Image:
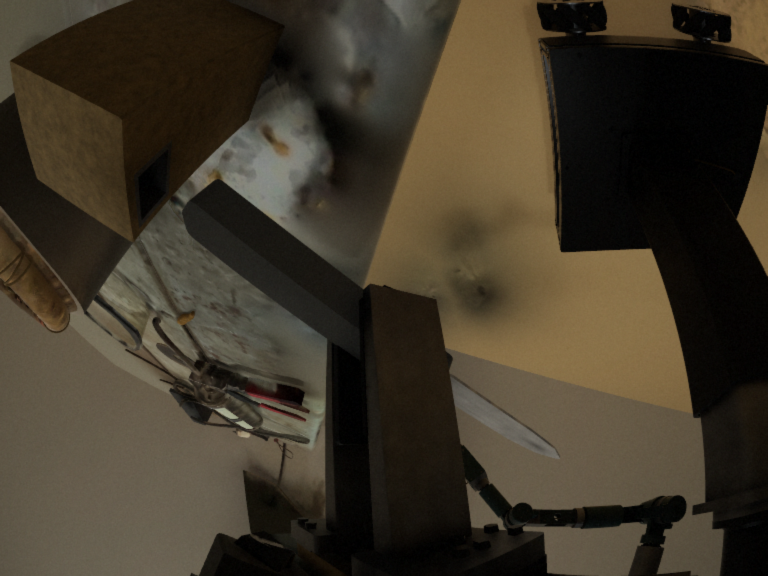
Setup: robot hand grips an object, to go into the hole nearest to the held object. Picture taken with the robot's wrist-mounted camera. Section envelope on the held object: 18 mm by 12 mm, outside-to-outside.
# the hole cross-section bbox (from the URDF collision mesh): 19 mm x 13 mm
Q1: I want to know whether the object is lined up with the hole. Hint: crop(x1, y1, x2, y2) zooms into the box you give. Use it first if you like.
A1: crop(70, 30, 420, 380)
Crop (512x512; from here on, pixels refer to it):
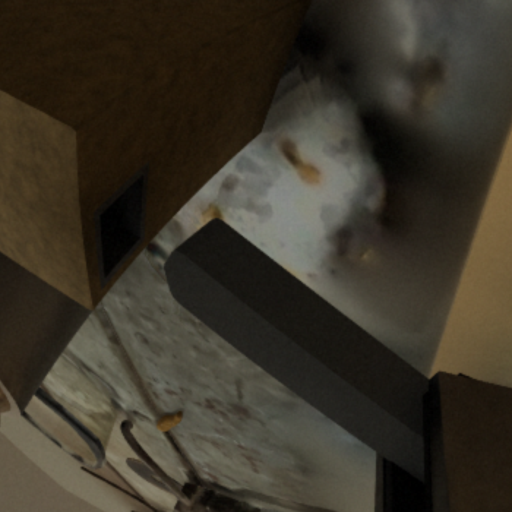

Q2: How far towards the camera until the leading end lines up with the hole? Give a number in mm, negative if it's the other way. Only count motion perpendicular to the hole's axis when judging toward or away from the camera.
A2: +11.3

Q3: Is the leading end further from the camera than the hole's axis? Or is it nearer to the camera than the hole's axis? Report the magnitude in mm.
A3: 11.3 mm further

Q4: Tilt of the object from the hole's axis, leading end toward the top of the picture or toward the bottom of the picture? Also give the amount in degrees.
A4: 8 deg up

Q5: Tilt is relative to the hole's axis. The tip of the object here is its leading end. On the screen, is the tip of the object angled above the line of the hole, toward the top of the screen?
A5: Yes

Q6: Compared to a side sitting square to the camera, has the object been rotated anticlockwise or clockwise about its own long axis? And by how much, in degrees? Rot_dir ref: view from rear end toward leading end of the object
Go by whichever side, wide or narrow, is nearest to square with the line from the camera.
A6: 31 deg clockwise

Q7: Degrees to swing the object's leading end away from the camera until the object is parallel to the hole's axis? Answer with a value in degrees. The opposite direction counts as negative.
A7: -6

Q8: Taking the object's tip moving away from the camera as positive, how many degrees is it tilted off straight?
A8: 6°

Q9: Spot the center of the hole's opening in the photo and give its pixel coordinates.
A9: [122, 227]

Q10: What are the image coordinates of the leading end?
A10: [182, 250]

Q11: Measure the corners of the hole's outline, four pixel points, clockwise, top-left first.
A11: [99, 215], [143, 174], [140, 237], [104, 278]

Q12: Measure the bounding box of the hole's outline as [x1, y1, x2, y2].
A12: [99, 174, 143, 278]

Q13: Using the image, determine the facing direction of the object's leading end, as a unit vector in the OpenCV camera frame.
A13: [-0.78, -0.59, -0.20]

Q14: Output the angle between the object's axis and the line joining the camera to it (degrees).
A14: 67

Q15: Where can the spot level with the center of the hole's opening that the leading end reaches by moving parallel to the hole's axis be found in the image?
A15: [145, 228]

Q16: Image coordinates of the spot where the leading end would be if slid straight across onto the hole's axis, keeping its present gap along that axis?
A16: [162, 251]
